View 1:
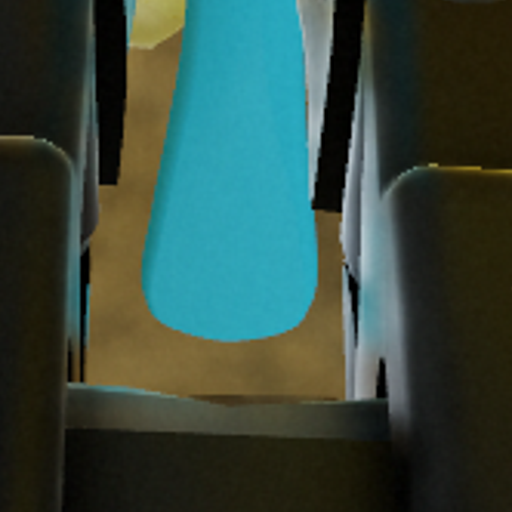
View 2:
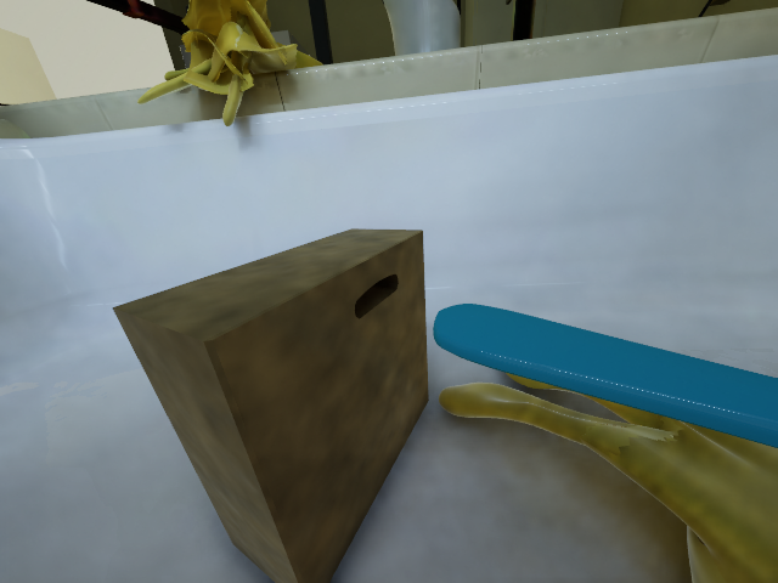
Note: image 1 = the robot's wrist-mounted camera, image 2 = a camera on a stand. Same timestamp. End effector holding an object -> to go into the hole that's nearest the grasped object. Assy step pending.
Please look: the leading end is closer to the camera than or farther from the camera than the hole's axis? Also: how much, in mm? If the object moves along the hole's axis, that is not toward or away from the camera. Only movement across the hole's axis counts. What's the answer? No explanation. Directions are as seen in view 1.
7.7 mm farther
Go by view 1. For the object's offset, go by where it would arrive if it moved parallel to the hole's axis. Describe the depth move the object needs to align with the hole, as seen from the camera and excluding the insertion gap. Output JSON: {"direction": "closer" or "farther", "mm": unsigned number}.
{"direction": "closer", "mm": 7.7}
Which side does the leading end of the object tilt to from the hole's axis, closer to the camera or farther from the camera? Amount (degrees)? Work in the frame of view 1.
2.5 deg farther
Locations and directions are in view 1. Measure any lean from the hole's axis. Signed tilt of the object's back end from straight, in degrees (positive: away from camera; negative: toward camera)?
-2.5°
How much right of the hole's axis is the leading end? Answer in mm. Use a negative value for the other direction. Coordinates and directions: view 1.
-1.2
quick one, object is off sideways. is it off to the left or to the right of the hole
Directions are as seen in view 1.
to the left
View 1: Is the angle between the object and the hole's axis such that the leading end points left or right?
Left
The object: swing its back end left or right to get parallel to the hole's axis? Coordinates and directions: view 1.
Left
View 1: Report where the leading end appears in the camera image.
(224, 326)
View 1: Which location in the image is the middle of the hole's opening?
(261, 417)
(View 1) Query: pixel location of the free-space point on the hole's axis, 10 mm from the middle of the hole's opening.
(253, 392)
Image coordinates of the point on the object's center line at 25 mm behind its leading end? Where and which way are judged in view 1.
(229, 251)
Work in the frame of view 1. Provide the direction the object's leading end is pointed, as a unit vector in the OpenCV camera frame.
[0.04, 0.59, 0.81]
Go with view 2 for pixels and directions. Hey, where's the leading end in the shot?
(439, 317)
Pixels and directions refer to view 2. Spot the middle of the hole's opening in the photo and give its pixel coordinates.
(378, 292)
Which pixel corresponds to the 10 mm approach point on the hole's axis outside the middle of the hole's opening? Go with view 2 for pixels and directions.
(409, 297)
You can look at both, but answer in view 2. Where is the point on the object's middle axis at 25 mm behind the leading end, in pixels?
(535, 342)
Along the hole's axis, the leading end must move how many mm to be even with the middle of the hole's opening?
17.1 mm
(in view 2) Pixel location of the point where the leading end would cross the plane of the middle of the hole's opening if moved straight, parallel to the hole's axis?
(386, 308)
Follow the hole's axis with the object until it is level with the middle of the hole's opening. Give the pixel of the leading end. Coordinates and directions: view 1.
(238, 372)
